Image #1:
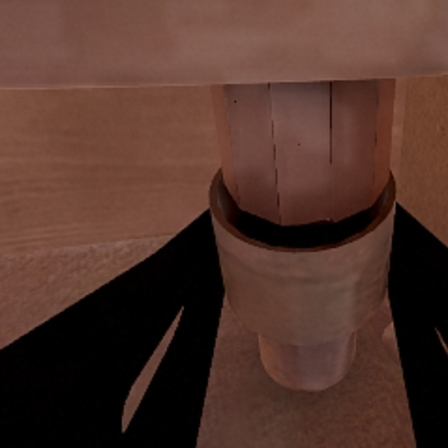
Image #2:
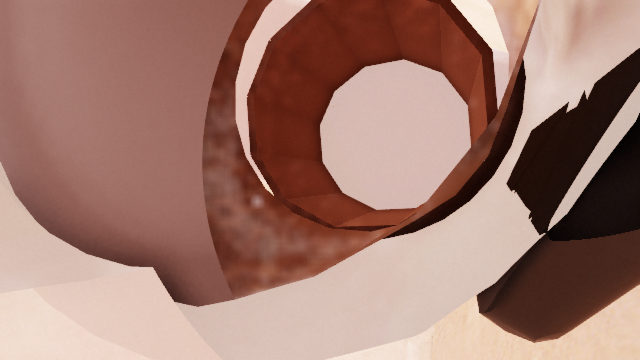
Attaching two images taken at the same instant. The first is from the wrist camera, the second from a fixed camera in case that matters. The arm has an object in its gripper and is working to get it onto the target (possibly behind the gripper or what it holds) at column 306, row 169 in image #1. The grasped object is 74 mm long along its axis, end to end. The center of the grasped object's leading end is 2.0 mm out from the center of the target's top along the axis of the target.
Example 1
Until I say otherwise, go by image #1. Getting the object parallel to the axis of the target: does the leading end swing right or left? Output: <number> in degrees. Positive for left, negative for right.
1
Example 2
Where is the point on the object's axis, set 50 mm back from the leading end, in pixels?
[306, 309]
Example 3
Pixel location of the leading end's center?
[302, 180]
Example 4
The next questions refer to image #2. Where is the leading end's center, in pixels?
[351, 92]
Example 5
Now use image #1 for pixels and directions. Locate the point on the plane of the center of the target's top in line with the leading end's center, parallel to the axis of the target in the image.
[302, 174]
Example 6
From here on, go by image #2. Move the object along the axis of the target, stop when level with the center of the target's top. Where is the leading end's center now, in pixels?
[355, 95]
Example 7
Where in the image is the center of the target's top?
[355, 108]
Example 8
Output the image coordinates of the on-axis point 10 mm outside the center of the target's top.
[335, 93]
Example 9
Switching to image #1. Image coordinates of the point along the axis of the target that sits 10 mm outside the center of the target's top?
[307, 201]
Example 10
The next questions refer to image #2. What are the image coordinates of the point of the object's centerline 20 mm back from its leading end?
[289, 49]
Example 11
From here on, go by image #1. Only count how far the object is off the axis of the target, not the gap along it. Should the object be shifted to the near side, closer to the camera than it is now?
No
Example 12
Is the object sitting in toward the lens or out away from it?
in
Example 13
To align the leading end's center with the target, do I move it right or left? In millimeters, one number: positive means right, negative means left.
1.0
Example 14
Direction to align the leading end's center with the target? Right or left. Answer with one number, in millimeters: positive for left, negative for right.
-1.0
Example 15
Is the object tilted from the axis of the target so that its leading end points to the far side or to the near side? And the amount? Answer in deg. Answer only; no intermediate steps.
Near side, 2 degrees
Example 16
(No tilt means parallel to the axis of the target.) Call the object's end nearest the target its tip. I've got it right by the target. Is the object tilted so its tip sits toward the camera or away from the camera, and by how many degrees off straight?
Tip toward the camera, 2°
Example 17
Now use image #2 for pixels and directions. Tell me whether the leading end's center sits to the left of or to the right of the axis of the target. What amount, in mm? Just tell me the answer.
Left, 0.1 mm
